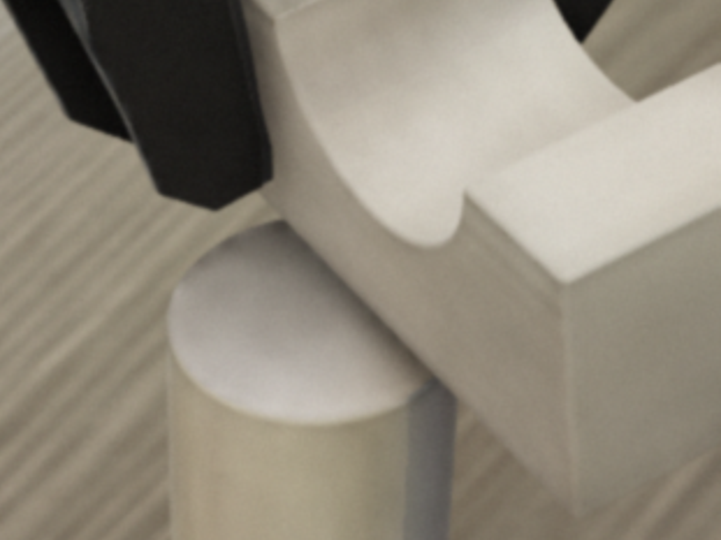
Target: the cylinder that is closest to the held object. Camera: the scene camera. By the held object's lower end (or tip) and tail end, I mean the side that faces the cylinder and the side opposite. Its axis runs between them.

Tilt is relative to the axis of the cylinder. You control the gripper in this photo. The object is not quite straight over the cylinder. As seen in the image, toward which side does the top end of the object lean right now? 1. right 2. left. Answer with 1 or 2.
2
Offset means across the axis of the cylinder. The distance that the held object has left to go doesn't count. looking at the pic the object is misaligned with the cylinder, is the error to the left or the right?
to the right
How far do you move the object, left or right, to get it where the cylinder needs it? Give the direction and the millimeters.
19 mm left
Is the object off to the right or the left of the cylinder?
It's off to the right.
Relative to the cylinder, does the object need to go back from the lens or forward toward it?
Forward toward the lens, 3 mm.
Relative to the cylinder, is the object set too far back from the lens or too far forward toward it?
Too far back from the lens, 3 mm.
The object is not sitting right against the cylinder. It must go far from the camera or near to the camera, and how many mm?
Near to the camera, by 3 mm.
